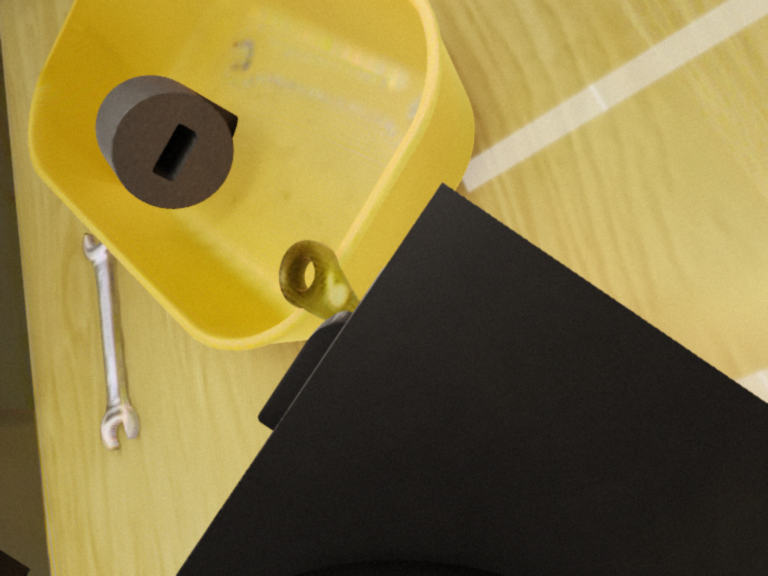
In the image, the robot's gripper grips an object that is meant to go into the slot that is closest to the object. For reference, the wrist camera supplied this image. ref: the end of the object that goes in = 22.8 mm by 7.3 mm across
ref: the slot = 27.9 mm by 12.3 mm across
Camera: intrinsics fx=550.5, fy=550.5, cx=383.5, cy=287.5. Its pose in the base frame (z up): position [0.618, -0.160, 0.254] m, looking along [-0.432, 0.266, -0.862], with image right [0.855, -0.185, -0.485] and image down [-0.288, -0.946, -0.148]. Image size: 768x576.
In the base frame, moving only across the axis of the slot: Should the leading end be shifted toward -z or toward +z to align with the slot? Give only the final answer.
+z
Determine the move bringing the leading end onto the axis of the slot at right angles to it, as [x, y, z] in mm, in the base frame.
[-2.6, -1.8, 1.4]
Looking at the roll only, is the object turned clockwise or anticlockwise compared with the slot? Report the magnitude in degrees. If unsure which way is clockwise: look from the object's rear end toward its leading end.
8.7° anticlockwise
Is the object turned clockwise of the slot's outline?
No.
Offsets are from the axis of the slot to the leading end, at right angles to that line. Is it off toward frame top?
Yes
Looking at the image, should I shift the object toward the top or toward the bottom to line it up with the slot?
Shift it toward the bottom of the image.
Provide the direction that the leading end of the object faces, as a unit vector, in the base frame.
[-0.60, 0.79, -0.05]
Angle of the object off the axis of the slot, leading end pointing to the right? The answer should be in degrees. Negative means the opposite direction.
-6.6
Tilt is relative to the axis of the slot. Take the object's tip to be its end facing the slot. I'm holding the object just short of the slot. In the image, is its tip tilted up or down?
Up
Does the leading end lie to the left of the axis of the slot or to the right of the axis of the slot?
Right
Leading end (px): (290, 256)
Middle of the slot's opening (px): (176, 153)
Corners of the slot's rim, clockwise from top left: (178, 122), (201, 135), (173, 182), (151, 171)
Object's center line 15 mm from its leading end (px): (315, 280)
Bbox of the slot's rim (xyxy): [151, 122, 201, 182]
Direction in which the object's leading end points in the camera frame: [-0.64, -0.57, 0.52]
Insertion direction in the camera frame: [-0.55, -0.47, 0.69]
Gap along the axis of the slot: 123.1 mm
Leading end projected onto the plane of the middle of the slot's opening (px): (181, 149)
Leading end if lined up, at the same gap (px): (282, 262)
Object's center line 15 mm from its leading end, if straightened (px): (310, 276)
